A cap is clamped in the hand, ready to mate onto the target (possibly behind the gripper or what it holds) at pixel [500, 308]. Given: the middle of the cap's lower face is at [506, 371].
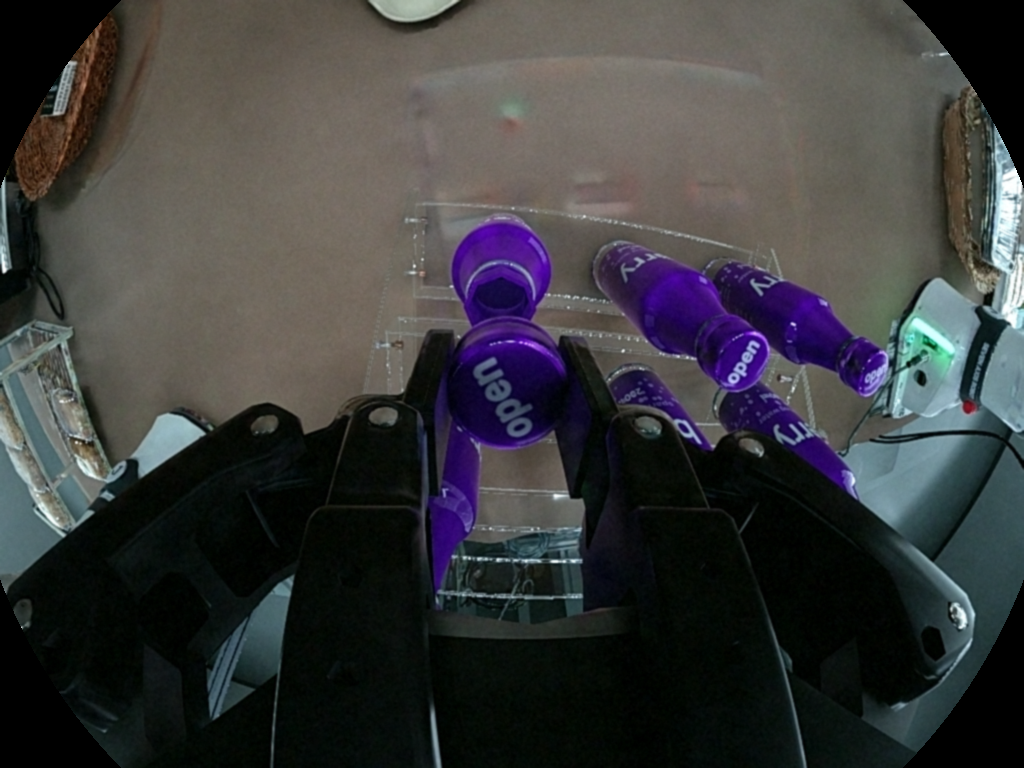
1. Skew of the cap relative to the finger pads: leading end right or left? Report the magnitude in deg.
Right, 1°
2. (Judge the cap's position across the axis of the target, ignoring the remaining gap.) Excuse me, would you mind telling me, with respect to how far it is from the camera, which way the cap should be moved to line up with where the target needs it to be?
Nearer the camera
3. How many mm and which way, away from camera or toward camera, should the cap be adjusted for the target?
7.4 mm toward the camera.
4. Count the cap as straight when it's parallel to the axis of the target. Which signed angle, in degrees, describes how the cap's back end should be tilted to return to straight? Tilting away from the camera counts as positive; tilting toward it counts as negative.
+7°
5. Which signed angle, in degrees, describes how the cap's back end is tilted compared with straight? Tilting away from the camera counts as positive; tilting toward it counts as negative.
-7°
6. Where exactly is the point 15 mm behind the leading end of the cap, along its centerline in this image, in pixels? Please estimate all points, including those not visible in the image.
[508, 393]
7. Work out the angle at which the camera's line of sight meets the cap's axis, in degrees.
19°
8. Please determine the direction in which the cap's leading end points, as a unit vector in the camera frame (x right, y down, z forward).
[-0.04, -0.36, 0.93]
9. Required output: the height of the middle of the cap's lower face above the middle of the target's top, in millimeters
32.2 mm
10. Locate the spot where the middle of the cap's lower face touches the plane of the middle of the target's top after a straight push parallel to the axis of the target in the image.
[505, 329]
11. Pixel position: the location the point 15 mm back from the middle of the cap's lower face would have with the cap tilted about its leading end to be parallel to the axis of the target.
[507, 400]
